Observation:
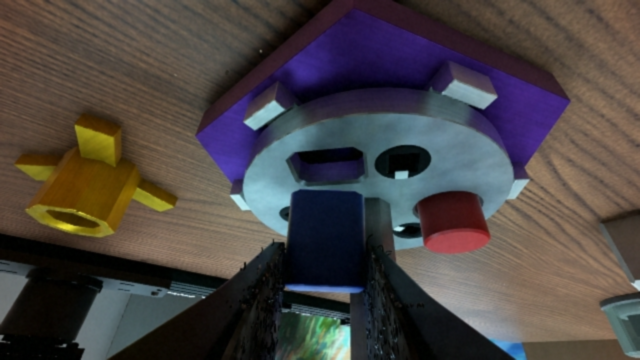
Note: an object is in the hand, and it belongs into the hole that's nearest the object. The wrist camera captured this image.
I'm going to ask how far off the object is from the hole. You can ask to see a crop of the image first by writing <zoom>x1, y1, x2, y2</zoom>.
<zoom>230, 90, 460, 320</zoom>
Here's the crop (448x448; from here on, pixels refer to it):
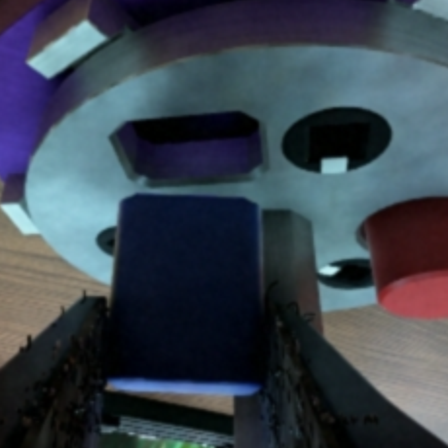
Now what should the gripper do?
Tilt the object's back end 9 degrees toward the viewer, pivoting on its leading end. Roll it 11 degrees anticlockwise, as seen from its back end. Move the object 5.5 mm toward the viewer. Then push it straight in.
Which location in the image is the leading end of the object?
(189, 212)
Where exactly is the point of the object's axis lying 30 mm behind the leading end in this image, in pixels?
(184, 376)
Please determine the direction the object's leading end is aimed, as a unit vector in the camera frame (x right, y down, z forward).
[0.04, -0.90, 0.43]
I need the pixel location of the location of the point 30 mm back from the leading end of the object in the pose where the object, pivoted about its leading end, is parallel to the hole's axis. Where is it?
(182, 371)
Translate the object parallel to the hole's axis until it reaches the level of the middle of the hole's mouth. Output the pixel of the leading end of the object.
(191, 169)
